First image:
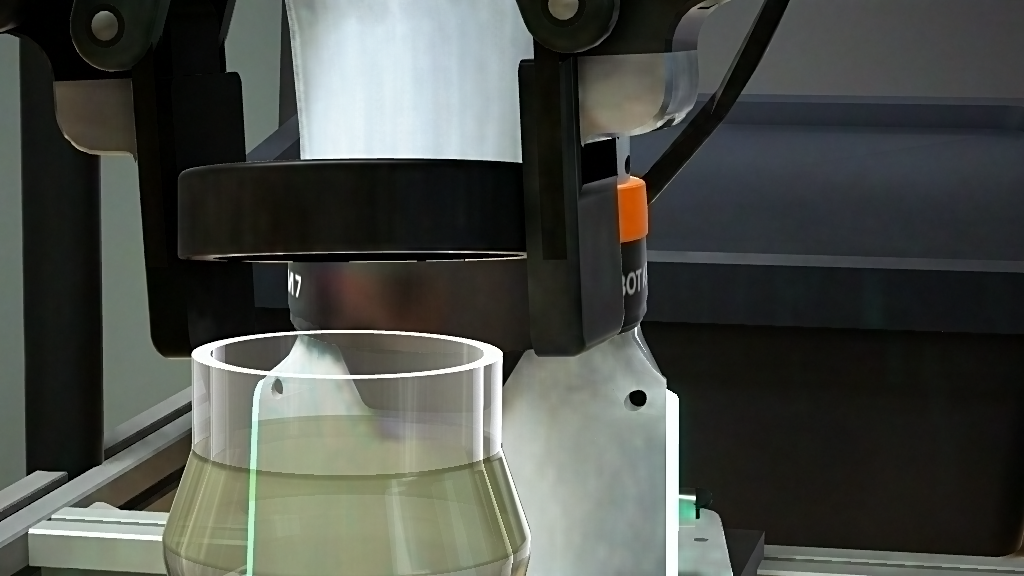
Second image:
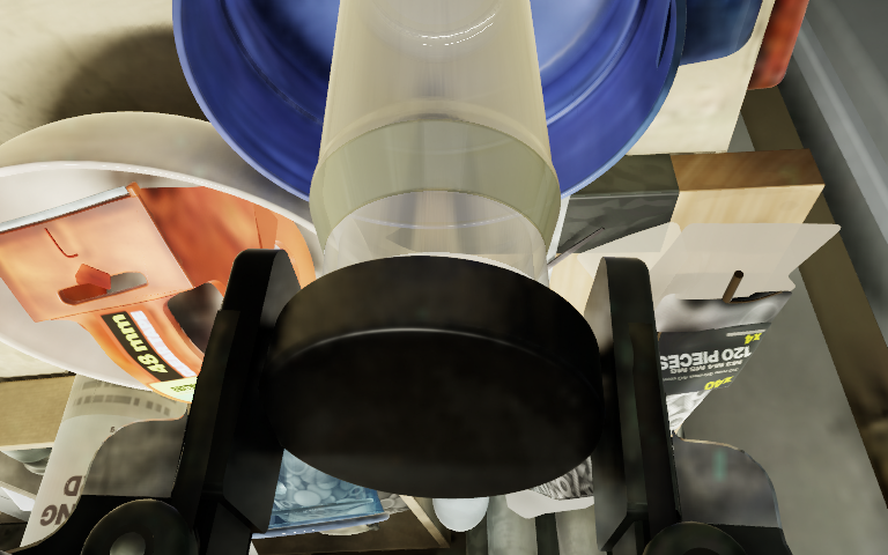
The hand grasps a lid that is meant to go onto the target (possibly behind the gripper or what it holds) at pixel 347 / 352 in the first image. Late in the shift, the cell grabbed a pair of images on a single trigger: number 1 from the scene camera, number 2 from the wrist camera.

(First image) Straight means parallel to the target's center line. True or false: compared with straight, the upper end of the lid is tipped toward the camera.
False

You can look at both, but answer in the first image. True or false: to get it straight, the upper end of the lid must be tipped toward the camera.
True

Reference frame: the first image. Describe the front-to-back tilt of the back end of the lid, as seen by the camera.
Leaning away from the camera

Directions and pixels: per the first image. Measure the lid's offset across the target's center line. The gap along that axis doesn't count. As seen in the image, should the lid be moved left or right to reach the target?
Left

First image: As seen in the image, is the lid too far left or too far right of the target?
Too far right

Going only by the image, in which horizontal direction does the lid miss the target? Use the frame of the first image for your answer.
Rightward

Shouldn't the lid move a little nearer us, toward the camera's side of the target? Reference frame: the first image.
Yes

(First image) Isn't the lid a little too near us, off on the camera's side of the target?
No
